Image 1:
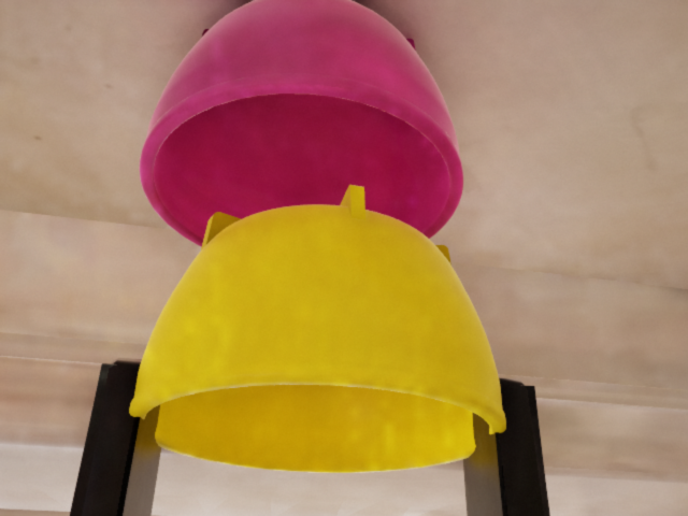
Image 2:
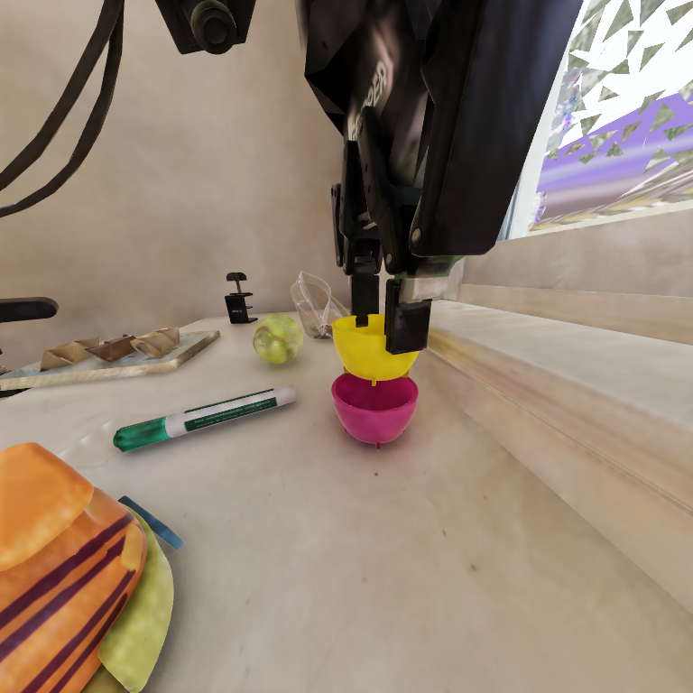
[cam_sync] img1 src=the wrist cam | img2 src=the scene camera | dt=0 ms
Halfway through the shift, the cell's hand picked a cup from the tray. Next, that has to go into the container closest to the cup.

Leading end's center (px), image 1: [325, 249]
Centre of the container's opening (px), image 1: [302, 197]
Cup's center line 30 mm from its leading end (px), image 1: [319, 410]
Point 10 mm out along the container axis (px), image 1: [300, 243]
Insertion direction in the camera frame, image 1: [0.01, -0.87, 0.49]
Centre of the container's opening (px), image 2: [373, 385]
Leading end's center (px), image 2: [375, 370]
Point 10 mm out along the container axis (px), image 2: [373, 372]
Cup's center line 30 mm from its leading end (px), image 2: [377, 329]
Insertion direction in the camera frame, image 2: [0.04, 0.94, 0.34]
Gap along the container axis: 8.9 mm
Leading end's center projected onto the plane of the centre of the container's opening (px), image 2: [375, 381]
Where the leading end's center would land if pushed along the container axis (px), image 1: [326, 209]

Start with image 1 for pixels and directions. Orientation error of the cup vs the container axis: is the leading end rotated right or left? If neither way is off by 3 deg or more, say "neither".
neither

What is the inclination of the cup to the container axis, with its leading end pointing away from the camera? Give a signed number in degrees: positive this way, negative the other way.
-1

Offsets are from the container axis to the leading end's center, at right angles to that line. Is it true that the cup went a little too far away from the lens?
Yes

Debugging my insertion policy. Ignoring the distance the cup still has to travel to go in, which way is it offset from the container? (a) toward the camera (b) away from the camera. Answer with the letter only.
b
